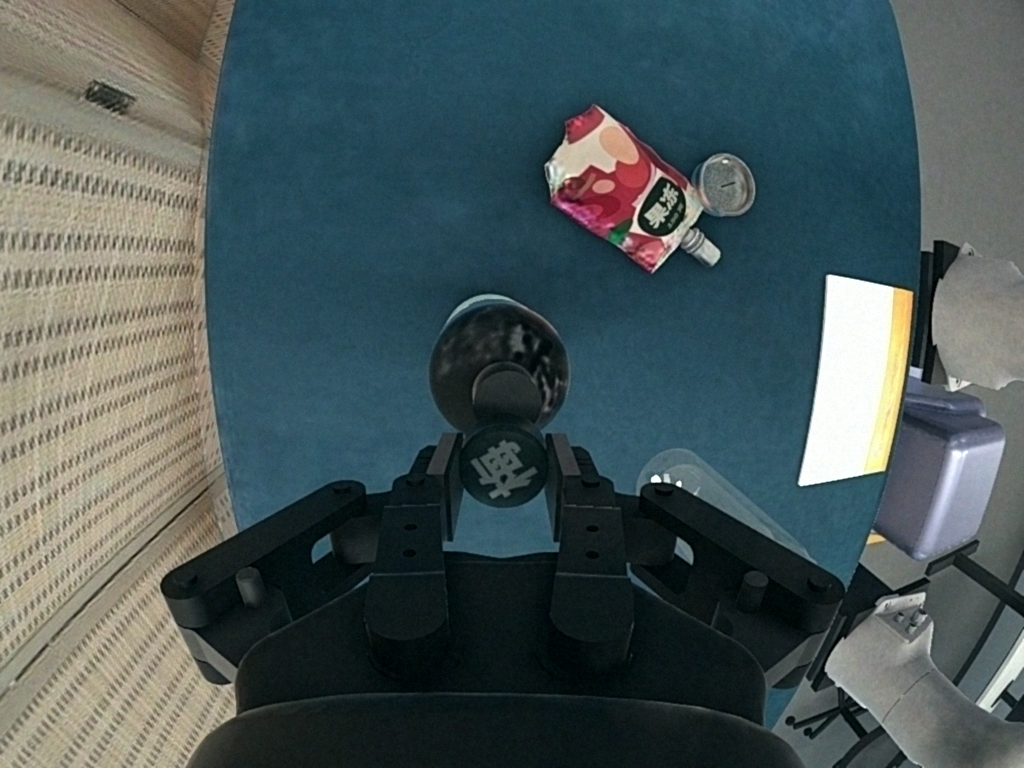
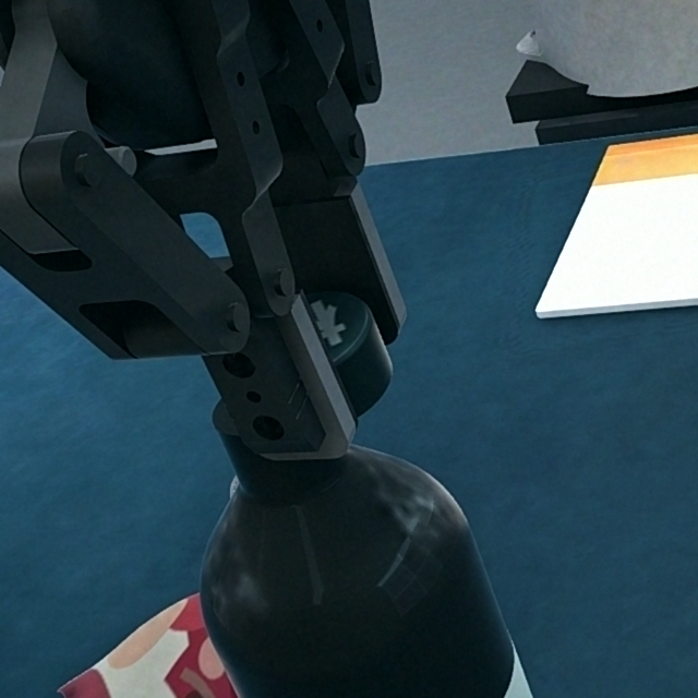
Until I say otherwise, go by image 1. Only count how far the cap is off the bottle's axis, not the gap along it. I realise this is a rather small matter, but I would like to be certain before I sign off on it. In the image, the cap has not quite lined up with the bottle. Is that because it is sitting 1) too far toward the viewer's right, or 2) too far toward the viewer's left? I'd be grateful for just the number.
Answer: 2
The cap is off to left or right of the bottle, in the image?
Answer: Left
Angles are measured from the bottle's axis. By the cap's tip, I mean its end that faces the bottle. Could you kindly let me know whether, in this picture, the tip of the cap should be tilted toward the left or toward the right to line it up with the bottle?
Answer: The tip should be tilted toward the left.
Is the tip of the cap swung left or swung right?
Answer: It's swung right.
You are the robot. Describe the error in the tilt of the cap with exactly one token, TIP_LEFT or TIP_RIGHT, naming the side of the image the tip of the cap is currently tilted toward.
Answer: TIP_RIGHT
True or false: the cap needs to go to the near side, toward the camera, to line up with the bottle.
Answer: True
